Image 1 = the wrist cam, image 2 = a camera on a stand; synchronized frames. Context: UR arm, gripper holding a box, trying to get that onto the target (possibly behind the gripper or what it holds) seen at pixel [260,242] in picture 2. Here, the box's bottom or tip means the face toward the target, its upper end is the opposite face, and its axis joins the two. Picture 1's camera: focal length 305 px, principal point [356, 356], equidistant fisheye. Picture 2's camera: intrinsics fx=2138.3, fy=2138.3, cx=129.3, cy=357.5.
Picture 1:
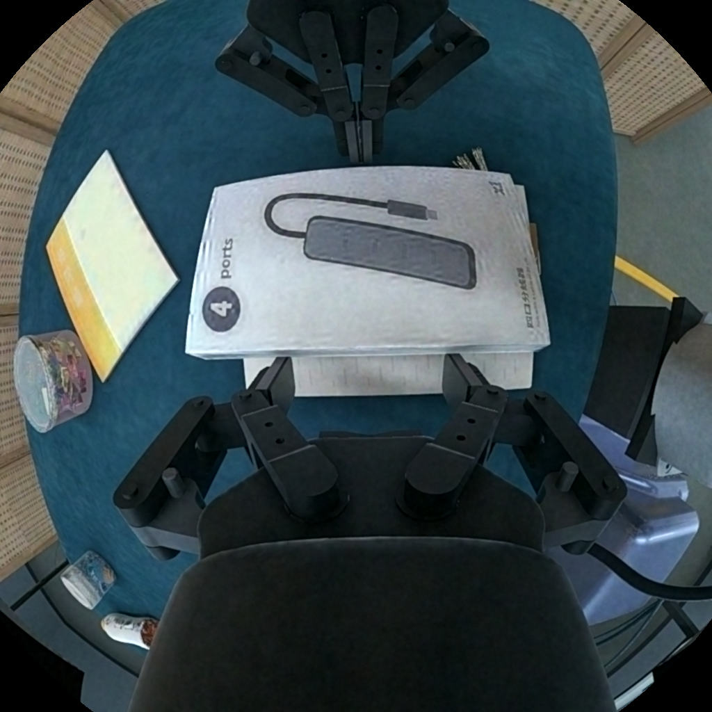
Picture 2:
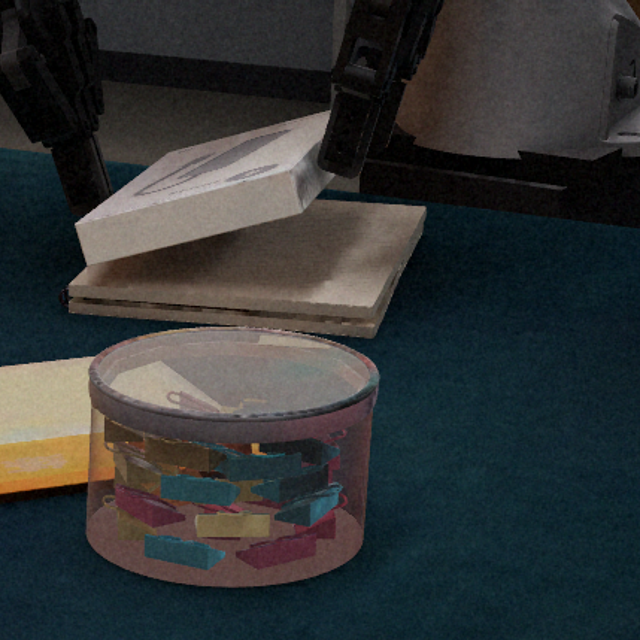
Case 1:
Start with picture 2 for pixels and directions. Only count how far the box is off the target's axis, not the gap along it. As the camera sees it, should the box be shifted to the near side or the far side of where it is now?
the far side

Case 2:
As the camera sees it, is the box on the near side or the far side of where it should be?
the near side

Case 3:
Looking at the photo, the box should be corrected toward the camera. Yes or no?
No

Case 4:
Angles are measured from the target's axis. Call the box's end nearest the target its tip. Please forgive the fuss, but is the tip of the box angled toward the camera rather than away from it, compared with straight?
Yes

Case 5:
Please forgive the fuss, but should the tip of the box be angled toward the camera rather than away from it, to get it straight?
No

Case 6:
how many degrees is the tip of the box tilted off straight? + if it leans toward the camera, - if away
+5°

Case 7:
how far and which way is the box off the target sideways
13 mm left

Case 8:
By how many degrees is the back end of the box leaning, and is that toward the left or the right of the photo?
17°, toward the left.
